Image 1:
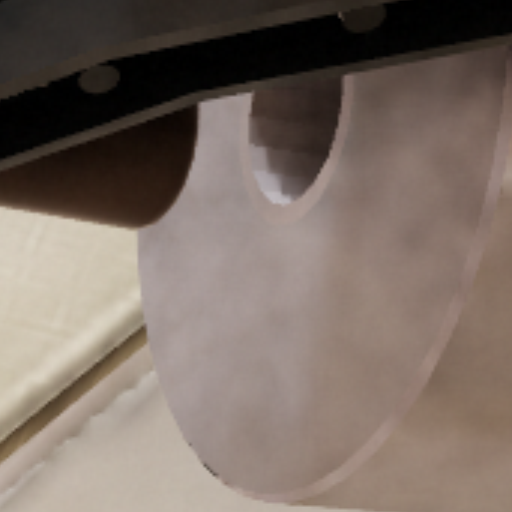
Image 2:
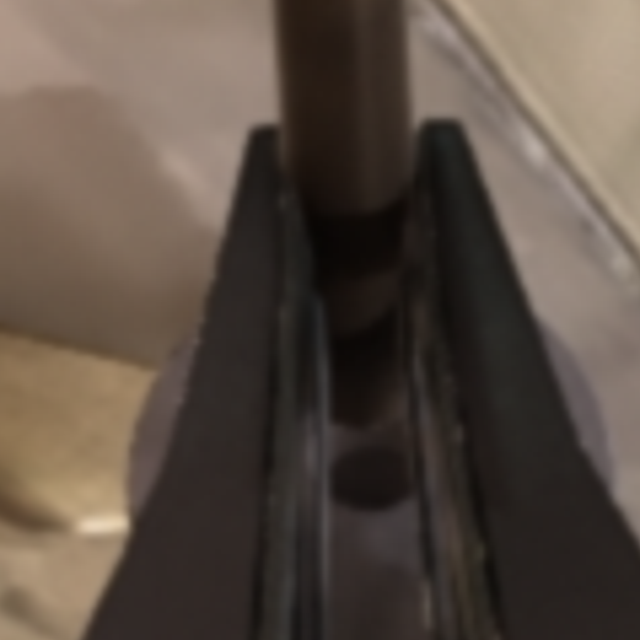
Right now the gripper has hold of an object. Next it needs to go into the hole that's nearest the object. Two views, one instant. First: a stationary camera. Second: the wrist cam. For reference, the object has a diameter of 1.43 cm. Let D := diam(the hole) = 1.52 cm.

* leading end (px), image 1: (166, 140)
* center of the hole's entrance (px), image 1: (294, 105)
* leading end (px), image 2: (360, 381)
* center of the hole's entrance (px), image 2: (370, 453)
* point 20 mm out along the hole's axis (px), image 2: (365, 373)
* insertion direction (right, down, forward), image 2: [0.02, 0.58, 0.81]
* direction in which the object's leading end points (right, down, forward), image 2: [0.02, 0.58, 0.82]
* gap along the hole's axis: 8.5 mm
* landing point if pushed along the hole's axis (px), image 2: (363, 414)
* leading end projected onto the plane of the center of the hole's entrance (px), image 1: (266, 156)
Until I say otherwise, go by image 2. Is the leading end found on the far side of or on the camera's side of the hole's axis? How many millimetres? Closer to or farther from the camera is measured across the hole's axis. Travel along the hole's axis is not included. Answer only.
5.4 mm to the far side
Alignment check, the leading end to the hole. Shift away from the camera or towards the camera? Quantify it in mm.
5.4 mm towards
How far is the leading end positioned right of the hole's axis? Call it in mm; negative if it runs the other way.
-0.5
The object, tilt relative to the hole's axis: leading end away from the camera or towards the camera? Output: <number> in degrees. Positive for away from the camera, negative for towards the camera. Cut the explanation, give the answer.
1
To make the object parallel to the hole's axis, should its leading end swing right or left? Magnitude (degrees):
0 deg
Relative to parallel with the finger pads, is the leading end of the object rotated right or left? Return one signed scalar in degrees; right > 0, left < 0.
0
